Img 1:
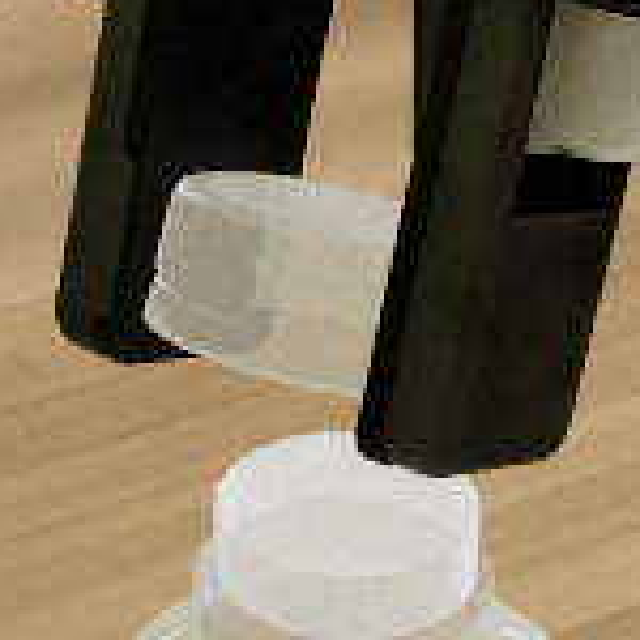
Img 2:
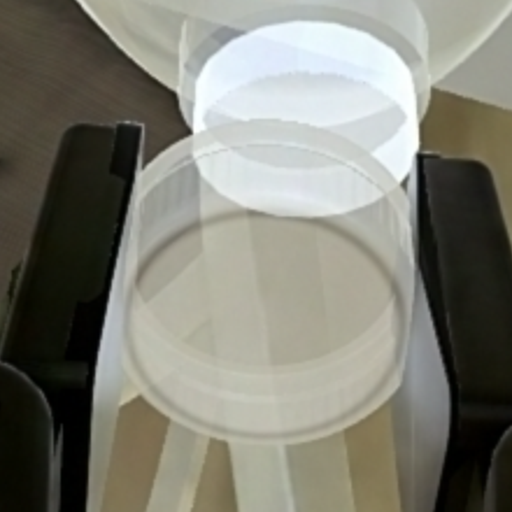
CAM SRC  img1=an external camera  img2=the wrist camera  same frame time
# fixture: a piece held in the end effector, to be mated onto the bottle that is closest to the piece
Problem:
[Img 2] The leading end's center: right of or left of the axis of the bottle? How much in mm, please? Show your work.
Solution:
Leading end at (266, 254), bottle at (304, 149)
Gap along the axis ≈ 12.8 mm
Pushed straight on, it lands at (267, 146)
Its miss has a component of 37.3 px left
Scale that way ≈ 10.39 px/mm
Offset = 37.3 / 10.39 = 3.6 mm
=> 3.6 mm left
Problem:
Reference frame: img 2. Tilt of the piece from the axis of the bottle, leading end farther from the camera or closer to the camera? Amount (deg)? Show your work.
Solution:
If it were straight, the piece would be seen about 54° from end-on
It's seen about 33° from end-on
Its tail end leans 54 - 33 = 21° closer to the camera, so its leading end points farther from the camera
=> 21° farther
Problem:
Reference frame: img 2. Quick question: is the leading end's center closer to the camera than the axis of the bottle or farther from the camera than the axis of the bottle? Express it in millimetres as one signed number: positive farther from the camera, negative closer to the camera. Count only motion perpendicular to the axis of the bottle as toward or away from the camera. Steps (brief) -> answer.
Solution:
Img 2: leading end at (266, 254), bottle at (304, 149)
Img 1: leading end at (315, 351), bottle at (347, 501)
Let g be the gap along the axis, d the offset away from img 2's camera, and s the offset to the right in img 2
s ≈ -3.6 mm
In img 2 it looks 9.4 mm out along the axis: 0.76 g + 0.65 d + 0.01 s = 9.4
In img 1 it looks 12.0 mm out along the axis: 0.84 g - 0.47 d - 0.28 s = 12.0
Solving: g = 12.8 mm, d = -0.5 mm
=> -0.5
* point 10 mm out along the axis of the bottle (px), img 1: (349, 396)
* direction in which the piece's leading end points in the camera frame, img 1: [-0.23, 0.92, 0.31]
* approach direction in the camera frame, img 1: [-0.07, 0.79, 0.61]
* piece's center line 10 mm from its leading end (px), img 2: (264, 319)
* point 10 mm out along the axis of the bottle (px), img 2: (305, 233)
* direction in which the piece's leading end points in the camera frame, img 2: [0.03, -0.50, 0.87]
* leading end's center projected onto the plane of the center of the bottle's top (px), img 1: (314, 485)
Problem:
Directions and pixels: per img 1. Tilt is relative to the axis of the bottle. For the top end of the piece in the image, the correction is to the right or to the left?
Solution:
left
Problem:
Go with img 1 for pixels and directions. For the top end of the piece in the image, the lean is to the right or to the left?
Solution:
right
